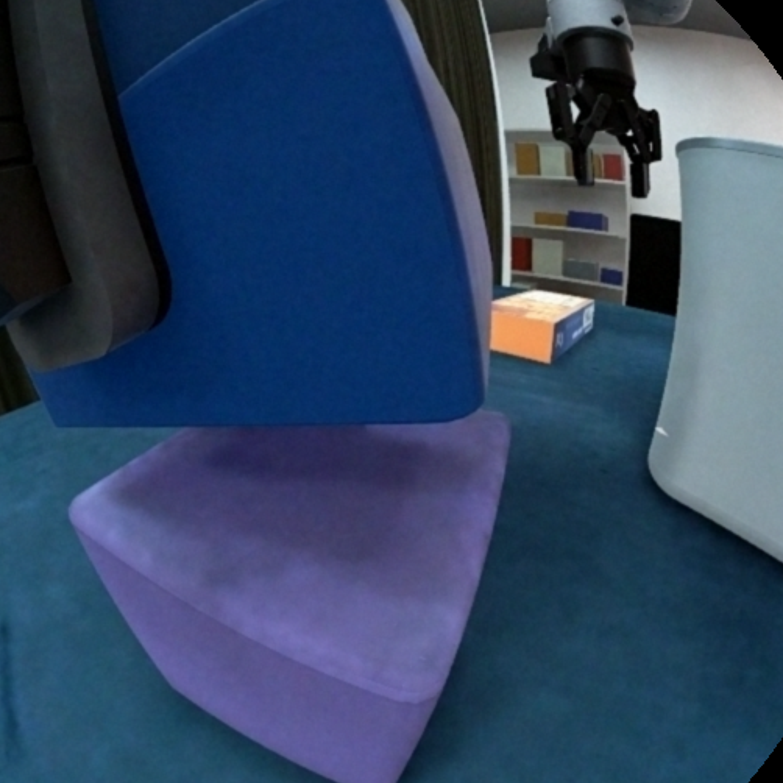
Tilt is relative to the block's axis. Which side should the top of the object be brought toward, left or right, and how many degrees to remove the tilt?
Right, 11°
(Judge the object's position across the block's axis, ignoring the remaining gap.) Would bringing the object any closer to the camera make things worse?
No
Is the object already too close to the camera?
No
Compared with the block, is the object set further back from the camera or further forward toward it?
Further back
